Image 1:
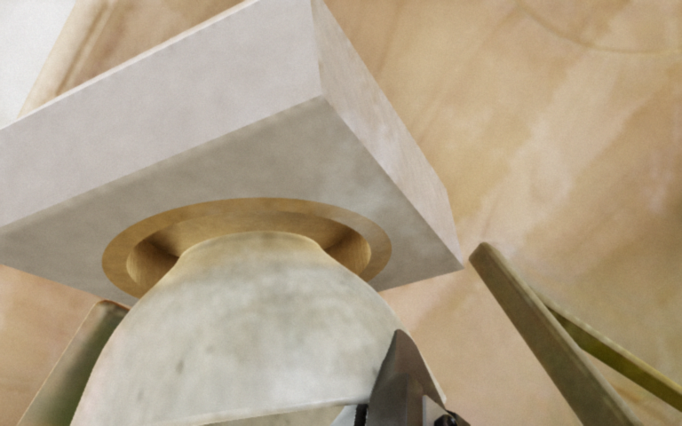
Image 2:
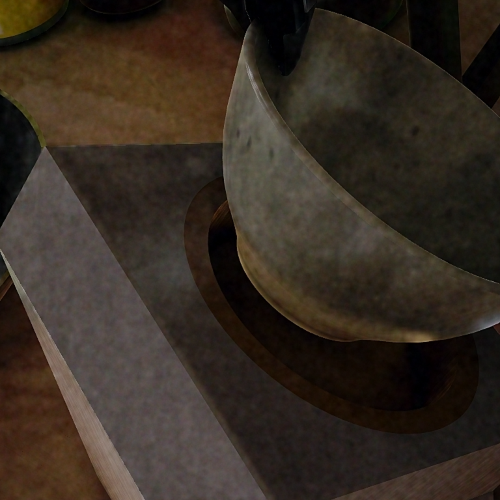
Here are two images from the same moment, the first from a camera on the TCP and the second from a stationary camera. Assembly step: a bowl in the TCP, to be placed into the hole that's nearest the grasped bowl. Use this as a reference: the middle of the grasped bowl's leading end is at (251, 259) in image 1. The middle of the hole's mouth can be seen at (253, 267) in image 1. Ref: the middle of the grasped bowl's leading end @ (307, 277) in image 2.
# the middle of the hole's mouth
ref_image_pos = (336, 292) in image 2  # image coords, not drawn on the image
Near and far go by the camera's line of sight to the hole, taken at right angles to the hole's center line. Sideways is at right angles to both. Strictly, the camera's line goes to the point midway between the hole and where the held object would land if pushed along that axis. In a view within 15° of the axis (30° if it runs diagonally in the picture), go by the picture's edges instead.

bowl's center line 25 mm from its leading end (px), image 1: (256, 330)

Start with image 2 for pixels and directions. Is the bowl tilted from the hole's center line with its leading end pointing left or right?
left

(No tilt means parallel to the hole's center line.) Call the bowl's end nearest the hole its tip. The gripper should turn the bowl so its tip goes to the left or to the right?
So the tip goes to the right.

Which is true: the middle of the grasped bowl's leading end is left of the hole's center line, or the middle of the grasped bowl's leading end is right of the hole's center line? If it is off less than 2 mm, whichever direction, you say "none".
left

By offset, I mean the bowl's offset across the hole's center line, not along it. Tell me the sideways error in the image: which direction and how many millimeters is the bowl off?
Left, 9.7 mm
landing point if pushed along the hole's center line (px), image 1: (251, 255)
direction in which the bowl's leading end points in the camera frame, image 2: [-0.53, 0.67, 0.52]
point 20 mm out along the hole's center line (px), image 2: (372, 248)
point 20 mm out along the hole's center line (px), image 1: (255, 320)
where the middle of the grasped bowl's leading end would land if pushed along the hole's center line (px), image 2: (304, 281)

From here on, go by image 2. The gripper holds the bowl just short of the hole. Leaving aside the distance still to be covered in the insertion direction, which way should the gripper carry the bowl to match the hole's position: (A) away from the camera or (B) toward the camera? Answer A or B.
A

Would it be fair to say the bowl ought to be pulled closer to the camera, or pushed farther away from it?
pushed

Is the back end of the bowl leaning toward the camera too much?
No

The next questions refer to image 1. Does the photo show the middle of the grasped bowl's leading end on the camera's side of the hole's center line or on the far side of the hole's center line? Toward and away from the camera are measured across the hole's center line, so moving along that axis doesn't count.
camera's side

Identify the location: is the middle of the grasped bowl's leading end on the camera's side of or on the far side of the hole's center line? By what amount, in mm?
11.5 mm to the camera's side

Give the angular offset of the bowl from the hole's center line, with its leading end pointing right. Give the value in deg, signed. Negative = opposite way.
-2.1

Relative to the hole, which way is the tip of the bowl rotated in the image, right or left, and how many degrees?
Left, 2.1 degrees
